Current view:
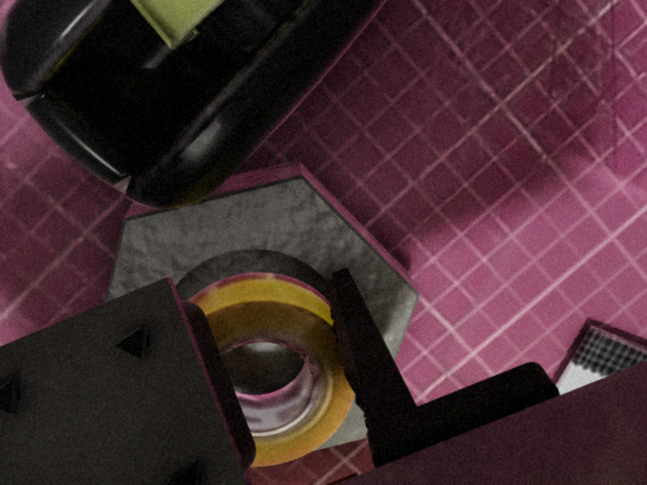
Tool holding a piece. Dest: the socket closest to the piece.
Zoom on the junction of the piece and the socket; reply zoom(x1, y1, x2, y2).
zoom(30, 115, 400, 485)
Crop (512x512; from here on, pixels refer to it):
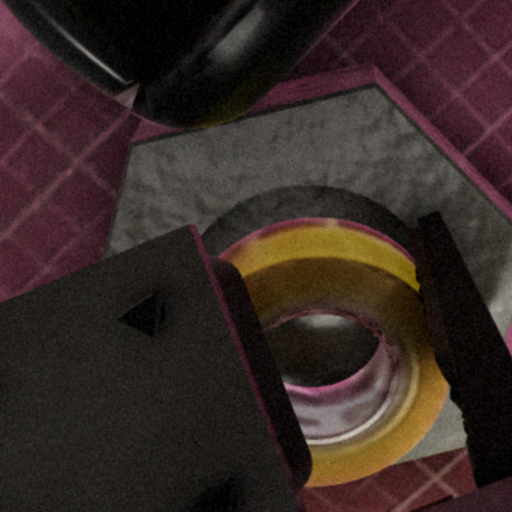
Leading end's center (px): (314, 329)
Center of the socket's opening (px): (308, 306)
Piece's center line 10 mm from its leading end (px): (316, 359)
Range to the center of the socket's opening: 19.7 cm
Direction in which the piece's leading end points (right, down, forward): [-0.12, -0.39, 0.91]
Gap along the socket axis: 5.3 mm
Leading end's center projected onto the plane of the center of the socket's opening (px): (314, 315)
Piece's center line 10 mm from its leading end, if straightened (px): (314, 356)
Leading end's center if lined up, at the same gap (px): (308, 319)
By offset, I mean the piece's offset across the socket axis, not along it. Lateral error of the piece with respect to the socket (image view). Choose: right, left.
Right
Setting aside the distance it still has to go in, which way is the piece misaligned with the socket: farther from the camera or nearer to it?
Farther
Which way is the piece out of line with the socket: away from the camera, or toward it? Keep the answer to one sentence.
It is out of line away from the camera.
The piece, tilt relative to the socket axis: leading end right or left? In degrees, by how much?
2° left
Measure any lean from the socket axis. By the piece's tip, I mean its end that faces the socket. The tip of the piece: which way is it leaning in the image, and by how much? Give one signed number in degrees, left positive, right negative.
2°
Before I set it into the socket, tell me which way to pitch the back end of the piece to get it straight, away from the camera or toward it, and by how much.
Toward the camera by 4°
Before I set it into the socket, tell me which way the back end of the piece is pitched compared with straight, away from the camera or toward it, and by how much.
Away from the camera by 4°
